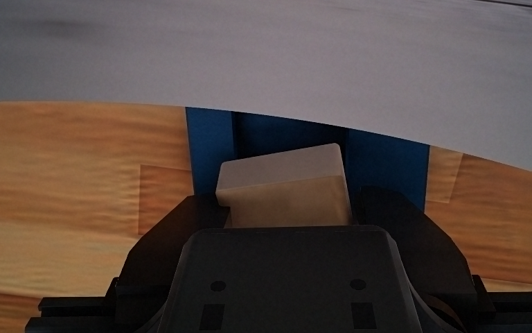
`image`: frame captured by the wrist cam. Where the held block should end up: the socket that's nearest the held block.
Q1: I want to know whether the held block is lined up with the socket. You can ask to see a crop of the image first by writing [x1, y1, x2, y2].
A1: [120, 30, 420, 330]
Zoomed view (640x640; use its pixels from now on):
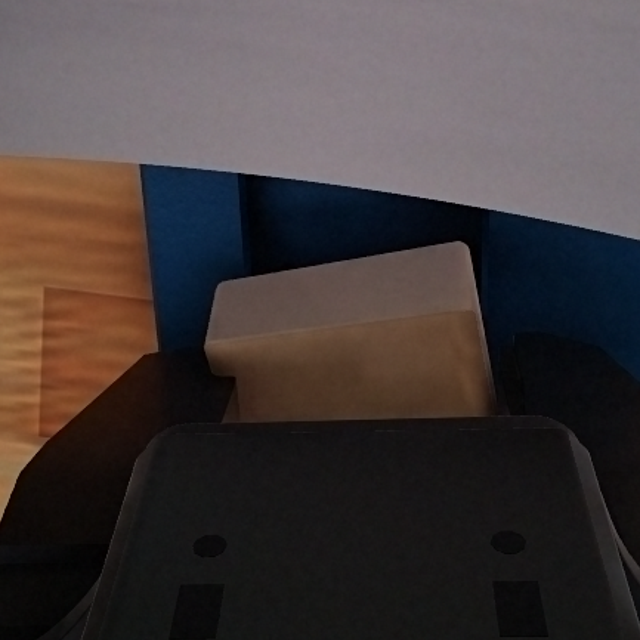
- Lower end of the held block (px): (364, 362)
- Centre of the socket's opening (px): (364, 236)
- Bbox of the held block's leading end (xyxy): [213, 236, 504, 473]
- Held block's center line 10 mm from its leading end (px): (363, 413)
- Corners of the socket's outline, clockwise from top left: (233, 121), (491, 113), (486, 343), (249, 347)
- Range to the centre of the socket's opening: 15.9 cm
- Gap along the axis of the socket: 15 mm
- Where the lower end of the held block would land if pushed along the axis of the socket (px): (363, 309)
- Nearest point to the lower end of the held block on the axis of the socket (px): (365, 283)
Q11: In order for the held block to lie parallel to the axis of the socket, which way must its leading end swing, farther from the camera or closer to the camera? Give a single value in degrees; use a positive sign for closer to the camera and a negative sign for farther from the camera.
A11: -7
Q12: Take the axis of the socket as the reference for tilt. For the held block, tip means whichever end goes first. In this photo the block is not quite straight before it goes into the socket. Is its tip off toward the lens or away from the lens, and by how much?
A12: Toward the lens, 7°
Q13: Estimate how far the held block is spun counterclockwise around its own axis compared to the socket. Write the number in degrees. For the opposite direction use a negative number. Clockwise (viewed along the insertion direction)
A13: 10
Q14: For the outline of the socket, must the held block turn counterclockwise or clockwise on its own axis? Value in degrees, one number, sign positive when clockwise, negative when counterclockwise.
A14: 10
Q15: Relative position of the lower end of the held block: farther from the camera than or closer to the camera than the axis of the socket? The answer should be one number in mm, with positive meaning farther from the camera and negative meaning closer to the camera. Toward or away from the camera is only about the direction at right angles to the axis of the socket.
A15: 10
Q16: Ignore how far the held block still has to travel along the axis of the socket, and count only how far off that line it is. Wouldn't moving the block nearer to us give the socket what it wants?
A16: Yes
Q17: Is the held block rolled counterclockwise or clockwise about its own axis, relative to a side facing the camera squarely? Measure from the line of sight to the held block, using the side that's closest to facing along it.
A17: Counterclockwise
